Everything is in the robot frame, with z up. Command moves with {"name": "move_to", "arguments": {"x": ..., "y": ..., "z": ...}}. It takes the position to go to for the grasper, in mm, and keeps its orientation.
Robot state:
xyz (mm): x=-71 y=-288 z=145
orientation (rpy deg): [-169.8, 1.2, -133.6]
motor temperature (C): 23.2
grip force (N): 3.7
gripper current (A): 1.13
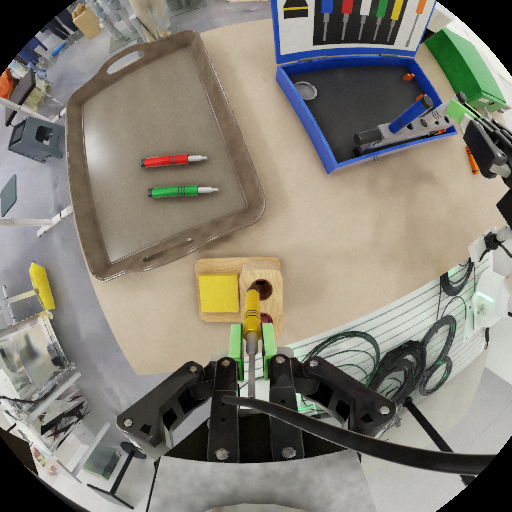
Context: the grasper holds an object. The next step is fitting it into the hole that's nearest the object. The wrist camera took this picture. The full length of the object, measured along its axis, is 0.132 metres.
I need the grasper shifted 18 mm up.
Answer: {"name": "move_to", "arguments": {"x": -71, "y": -288, "z": 163}}
